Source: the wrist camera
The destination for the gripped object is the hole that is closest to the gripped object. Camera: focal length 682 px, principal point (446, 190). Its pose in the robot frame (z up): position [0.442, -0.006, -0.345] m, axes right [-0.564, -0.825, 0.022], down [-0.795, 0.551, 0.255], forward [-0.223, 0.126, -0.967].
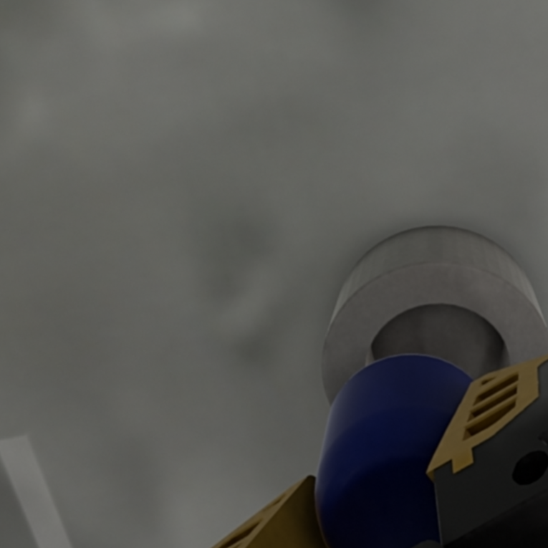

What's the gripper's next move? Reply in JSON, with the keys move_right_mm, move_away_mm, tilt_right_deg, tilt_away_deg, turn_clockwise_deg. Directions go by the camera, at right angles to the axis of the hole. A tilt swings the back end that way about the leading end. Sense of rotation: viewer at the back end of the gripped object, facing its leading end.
{"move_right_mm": 7.7, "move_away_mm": -1.4, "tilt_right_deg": -2, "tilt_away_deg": 0, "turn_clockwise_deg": 0}
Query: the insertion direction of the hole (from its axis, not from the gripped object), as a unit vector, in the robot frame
[0.00, 0.00, -1.00]
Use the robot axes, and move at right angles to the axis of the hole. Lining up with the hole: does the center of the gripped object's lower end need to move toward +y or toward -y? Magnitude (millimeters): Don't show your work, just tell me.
-y, 7 mm
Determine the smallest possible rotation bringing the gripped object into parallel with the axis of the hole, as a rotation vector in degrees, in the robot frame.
[-1, 1, 0]
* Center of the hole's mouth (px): (438, 370)
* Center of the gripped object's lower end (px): (410, 423)
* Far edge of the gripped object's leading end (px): (409, 492)
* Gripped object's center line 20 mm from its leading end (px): (410, 472)
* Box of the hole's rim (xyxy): [365, 303, 510, 433]
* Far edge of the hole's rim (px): (436, 434)
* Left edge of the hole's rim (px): (365, 369)
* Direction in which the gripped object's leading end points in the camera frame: [-0.05, -0.25, 0.97]
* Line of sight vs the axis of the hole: 30 deg
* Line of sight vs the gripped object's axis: 33 deg
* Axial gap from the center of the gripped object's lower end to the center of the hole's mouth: 26 mm
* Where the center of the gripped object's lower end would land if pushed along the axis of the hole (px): (412, 374)
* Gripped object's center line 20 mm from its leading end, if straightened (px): (408, 472)
